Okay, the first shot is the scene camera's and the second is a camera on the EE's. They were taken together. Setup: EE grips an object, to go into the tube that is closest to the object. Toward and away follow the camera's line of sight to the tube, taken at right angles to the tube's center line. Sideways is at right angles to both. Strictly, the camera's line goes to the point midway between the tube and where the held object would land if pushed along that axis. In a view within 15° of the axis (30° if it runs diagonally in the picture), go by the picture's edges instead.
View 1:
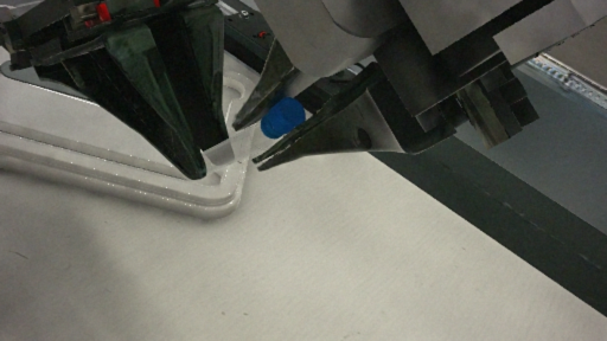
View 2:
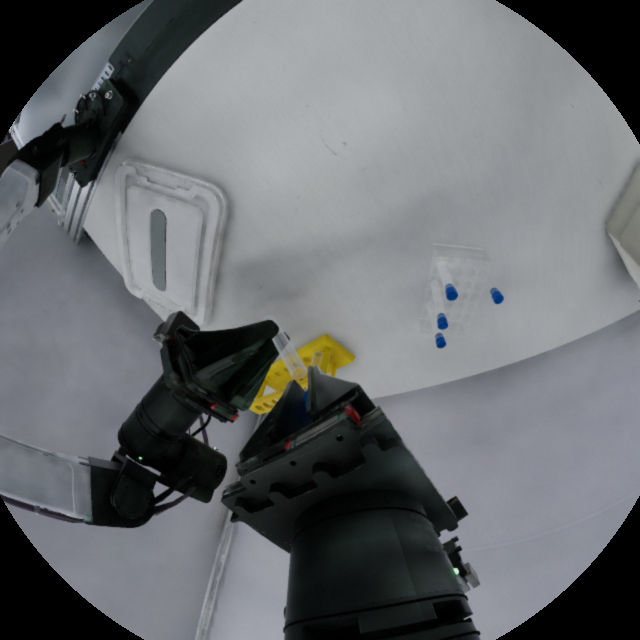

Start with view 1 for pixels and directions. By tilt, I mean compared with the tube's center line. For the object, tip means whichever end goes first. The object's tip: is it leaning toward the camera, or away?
toward
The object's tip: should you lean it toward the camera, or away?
away
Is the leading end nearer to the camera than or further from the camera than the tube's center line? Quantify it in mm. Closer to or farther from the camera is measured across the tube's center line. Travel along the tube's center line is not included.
5.7 mm nearer
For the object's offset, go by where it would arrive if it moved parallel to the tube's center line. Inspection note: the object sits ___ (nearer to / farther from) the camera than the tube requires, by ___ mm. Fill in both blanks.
Nearer to, 5.7 mm
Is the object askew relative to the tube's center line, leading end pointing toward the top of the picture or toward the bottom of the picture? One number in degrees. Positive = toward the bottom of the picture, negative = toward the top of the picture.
6.7
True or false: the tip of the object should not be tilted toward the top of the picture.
False
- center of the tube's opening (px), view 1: [261, 136]
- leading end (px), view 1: [269, 128]
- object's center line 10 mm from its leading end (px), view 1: [283, 118]
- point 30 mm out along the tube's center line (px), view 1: [300, 117]
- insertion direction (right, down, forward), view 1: [-0.58, 0.21, 0.79]
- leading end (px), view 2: [310, 393]
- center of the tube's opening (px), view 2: [299, 372]
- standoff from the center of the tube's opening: 15.5 mm
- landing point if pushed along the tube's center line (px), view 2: [301, 377]
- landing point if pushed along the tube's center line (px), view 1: [250, 137]
